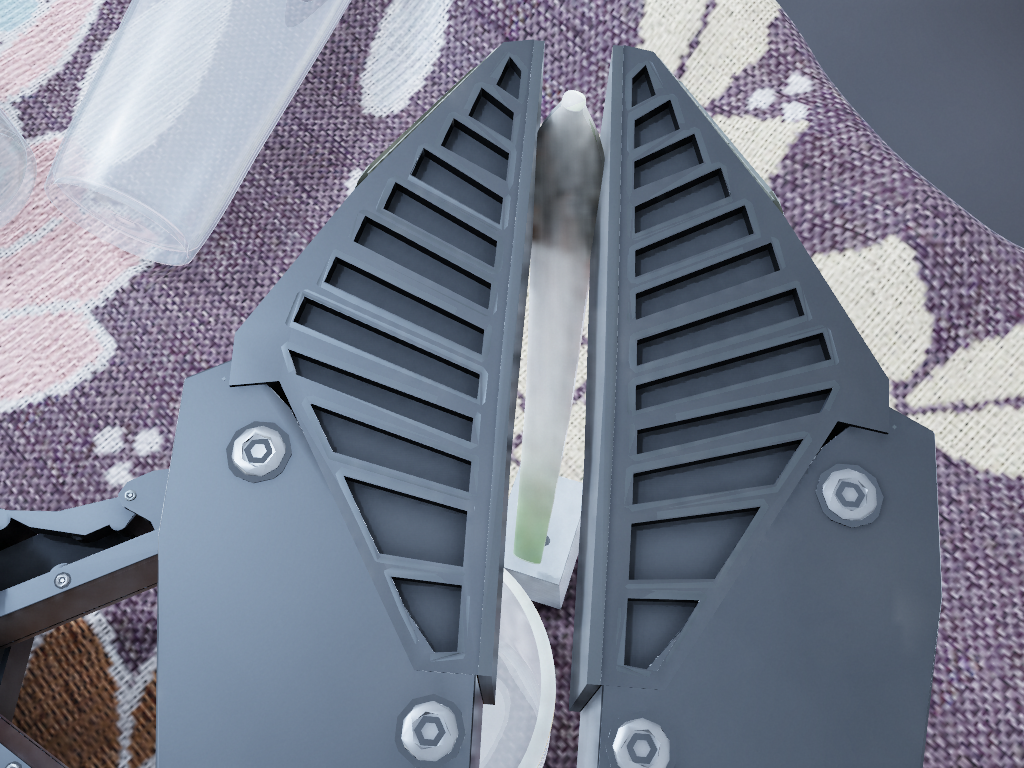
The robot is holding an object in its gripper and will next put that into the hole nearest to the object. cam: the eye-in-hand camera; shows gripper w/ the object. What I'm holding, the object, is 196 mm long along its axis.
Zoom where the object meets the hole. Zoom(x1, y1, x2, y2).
zoom(470, 500, 590, 620)
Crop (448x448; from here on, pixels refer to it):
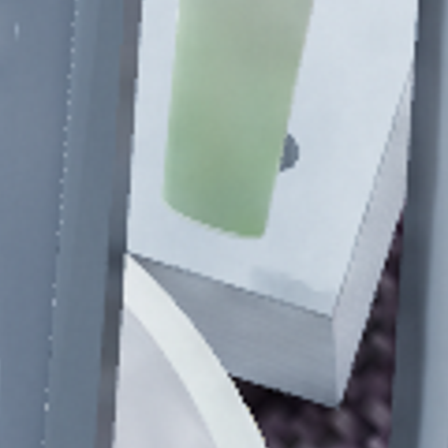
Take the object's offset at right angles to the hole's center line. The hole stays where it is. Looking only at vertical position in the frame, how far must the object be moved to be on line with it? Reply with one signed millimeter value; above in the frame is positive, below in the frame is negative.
+9 mm
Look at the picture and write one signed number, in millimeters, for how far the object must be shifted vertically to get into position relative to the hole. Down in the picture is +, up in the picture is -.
-9 mm
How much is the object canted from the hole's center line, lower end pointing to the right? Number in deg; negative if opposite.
-4
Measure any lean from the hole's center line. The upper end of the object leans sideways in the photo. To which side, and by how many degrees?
Right, 4°
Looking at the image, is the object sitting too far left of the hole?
Yes
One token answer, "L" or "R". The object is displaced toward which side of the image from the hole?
L
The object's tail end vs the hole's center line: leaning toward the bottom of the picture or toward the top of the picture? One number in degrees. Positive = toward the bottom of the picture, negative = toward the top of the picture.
0
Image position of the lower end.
[213, 216]
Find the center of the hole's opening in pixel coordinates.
[234, 138]
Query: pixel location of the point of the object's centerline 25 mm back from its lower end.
[221, 133]
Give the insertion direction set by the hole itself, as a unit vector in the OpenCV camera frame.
[0.06, 0.40, 0.91]
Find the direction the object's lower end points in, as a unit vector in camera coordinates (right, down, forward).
[-0.01, 0.40, 0.92]
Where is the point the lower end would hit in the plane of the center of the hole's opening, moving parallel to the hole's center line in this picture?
[219, 252]
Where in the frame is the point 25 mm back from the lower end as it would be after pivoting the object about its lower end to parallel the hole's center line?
[198, 131]
